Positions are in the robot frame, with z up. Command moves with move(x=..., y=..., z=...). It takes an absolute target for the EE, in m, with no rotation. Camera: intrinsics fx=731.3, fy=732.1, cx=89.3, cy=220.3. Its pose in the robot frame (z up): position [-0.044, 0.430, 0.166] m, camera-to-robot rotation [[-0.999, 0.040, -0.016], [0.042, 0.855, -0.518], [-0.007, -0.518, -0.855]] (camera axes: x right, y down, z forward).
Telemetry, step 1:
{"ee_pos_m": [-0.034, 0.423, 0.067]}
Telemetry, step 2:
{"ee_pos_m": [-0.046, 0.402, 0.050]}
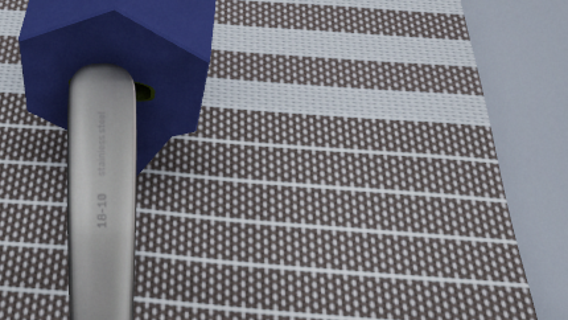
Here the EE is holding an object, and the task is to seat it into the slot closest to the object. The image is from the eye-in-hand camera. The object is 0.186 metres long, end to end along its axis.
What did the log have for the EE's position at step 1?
[-0.034, 0.423, 0.067]
